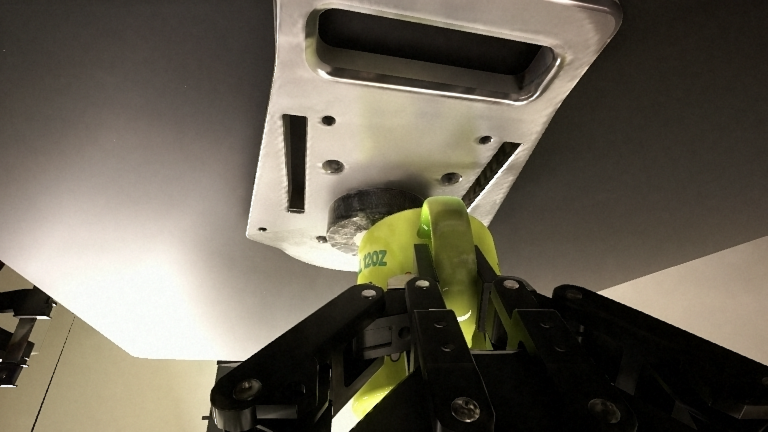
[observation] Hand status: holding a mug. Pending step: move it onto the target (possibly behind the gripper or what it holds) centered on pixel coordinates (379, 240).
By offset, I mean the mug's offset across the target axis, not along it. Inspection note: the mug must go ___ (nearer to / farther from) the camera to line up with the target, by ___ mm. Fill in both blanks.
Farther from, 4.6 mm

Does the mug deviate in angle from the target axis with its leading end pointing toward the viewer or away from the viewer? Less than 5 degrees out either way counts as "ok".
Away
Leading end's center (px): (425,252)
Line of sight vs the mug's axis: 53.4 degrees
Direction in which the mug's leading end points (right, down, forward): [0.00, -0.74, 0.67]
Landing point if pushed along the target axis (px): (423,236)
